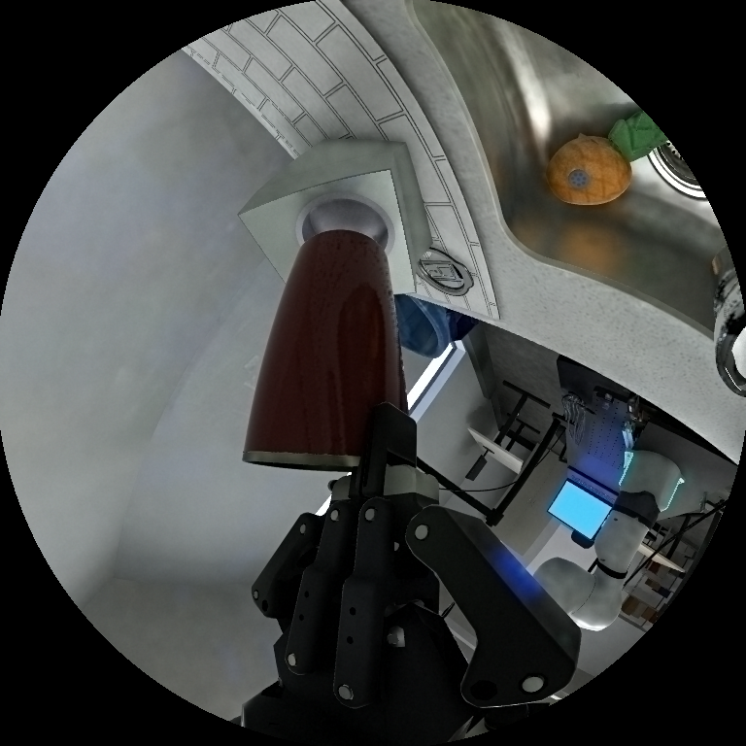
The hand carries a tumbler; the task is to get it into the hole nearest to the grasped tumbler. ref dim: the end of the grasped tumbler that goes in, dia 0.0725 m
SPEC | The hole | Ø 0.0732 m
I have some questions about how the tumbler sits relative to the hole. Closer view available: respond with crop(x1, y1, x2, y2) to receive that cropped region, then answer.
crop(150, 110, 590, 550)
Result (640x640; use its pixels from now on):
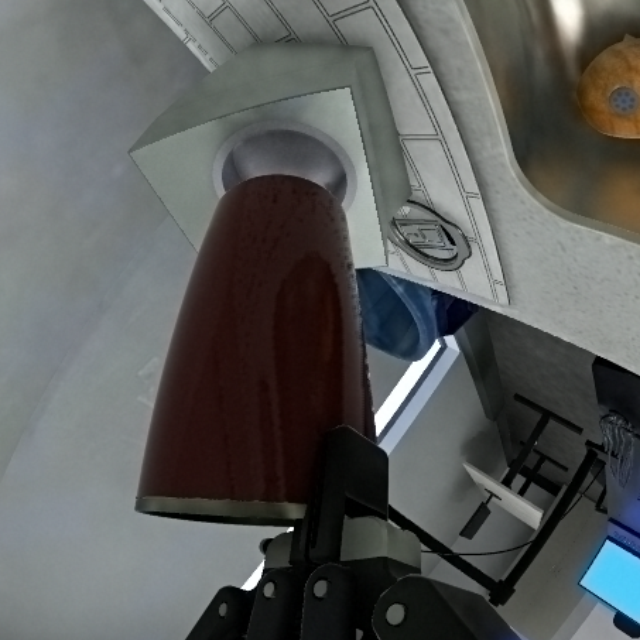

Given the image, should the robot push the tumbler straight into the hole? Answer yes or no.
No. Tilt the tumbler's back end 5° left, pivoting on its leading end. Move the tumbler 4.0 mm left. Then slide it straight in.

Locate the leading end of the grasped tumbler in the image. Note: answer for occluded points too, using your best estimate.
[279, 225]

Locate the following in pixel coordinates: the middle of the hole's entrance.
[283, 183]

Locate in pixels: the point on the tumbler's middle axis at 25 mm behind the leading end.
[276, 261]

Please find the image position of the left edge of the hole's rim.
[222, 171]

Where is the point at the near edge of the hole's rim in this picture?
[298, 131]

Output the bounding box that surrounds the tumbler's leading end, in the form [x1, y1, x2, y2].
[214, 172, 346, 268]

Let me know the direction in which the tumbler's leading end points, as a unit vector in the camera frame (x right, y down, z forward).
[0.00, -0.92, 0.40]

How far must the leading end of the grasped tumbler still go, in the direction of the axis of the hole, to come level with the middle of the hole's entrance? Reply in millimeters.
36.7 mm

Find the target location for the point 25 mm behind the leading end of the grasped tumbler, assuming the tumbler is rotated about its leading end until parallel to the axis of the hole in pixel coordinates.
[271, 260]

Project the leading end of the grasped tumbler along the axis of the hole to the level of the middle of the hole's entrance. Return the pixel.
[290, 185]
